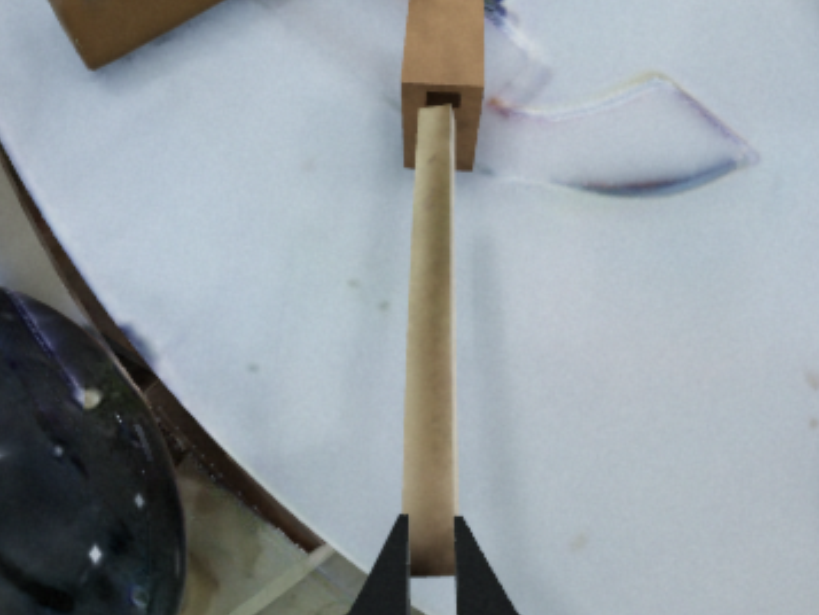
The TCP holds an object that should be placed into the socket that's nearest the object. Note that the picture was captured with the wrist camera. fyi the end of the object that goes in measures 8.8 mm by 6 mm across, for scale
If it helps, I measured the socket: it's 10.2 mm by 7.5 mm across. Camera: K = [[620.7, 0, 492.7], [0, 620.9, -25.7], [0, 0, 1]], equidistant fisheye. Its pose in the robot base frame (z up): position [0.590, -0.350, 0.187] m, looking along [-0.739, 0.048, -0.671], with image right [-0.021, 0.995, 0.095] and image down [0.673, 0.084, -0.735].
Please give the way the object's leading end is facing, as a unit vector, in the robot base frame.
[-0.98, -0.05, -0.19]
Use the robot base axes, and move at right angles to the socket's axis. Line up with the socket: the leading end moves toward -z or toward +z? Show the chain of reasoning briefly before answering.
Move to the right ≈ 1.6 mm, along [-0.04, 1.00, 0.01]
Move away from the viewer ≈ 9.6 mm, along [0.00, 0.01, -1.00]
z: 1.6 × 0.01 + 9.6 × -1.0 = -9.6 mm
Answer: -z
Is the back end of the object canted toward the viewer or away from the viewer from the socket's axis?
toward
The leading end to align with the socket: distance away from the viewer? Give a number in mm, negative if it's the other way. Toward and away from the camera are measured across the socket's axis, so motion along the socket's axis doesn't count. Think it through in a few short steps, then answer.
Leading end at (436, 114), socket at (443, 99)
Gap along the axis ≈ 11.6 mm
Pushed straight in, it lands at (438, 79)
Its miss has a component of 20.4 px toward the viewer
Scale that way ≈ 2.12 px/mm
Offset = 20.4 / 2.12 = 9.6 mm
Answer: 9.6
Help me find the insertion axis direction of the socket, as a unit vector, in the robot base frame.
[-1.00, -0.04, 0.00]
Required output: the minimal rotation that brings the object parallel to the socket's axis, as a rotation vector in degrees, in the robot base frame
[0, 11, -1]
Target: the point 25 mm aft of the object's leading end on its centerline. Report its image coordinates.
(435, 187)
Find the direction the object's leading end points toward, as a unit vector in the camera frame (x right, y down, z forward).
[-0.05, -0.52, 0.85]
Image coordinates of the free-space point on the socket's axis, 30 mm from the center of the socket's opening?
(440, 192)
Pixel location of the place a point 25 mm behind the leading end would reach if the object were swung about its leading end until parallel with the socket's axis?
(433, 198)
